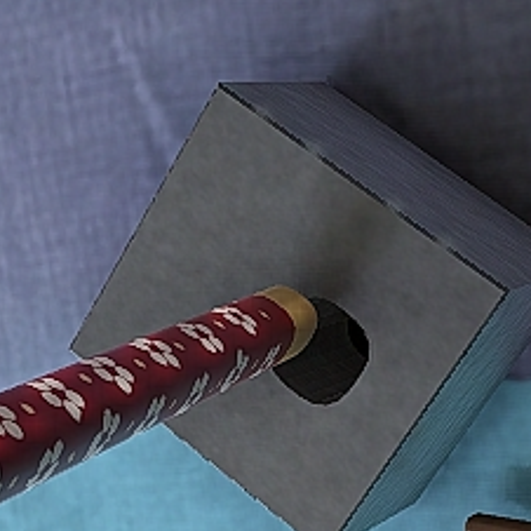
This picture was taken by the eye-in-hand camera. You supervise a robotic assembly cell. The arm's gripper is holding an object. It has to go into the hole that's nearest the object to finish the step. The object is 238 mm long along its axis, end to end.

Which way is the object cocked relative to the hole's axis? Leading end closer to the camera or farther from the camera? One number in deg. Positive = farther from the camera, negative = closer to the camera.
4

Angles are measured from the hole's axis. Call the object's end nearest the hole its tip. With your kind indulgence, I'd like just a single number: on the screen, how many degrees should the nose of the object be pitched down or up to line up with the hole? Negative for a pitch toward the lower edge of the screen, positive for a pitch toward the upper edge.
-3°

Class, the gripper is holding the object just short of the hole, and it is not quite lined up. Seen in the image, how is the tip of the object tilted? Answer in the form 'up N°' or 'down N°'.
up 3°

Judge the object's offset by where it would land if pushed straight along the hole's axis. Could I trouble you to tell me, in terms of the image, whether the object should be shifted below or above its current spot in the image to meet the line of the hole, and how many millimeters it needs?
Below, 4.5 mm

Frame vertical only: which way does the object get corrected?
Toward the bottom

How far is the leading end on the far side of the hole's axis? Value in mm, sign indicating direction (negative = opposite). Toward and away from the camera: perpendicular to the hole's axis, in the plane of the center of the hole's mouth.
1.2

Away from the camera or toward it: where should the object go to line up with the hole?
Toward it

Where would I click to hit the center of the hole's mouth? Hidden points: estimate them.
(317, 351)

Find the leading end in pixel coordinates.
(286, 320)

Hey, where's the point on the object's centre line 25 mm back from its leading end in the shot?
(207, 355)

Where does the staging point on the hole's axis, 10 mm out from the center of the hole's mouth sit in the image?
(283, 362)

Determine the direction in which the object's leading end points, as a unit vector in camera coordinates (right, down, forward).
[0.44, -0.24, 0.86]

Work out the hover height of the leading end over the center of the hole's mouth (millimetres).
3.2

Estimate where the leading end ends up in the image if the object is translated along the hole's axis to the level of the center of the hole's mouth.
(297, 316)
